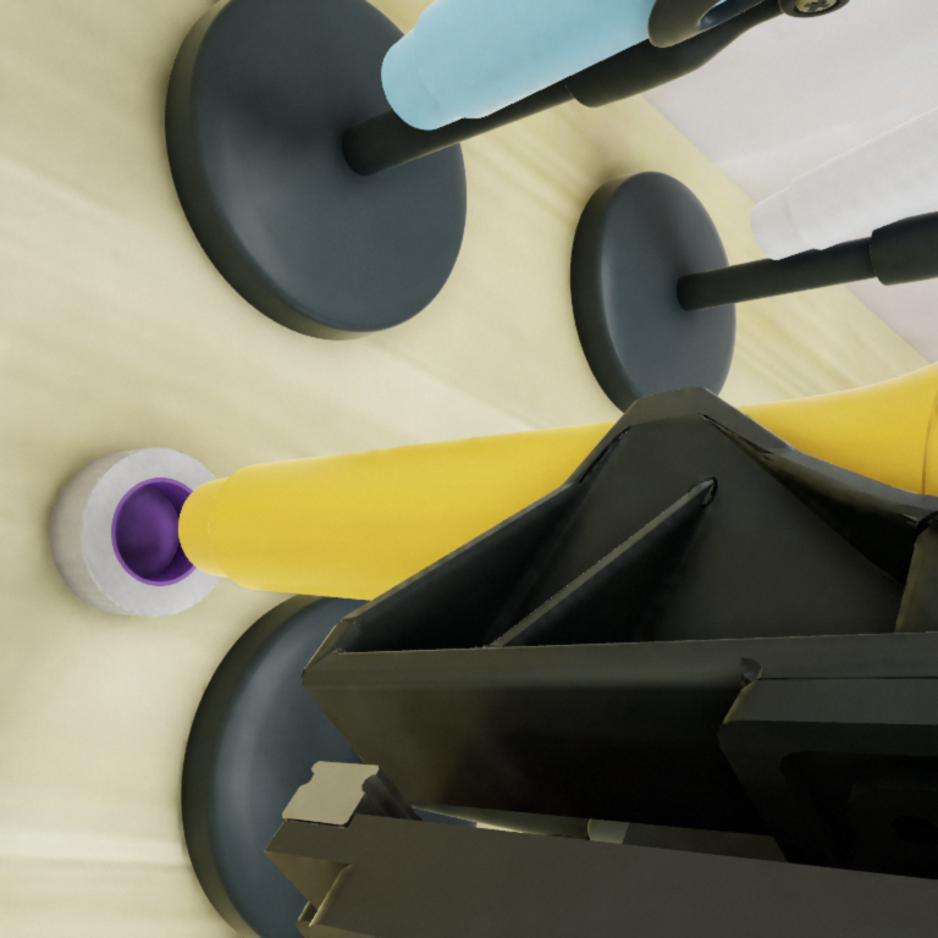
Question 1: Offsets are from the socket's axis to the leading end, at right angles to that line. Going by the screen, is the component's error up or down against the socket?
The error is up on the screen.
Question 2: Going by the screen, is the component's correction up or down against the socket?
The correction is down on the screen.
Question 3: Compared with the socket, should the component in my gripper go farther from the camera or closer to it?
It should go closer to the camera.
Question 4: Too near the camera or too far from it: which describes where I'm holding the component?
Too far from it.
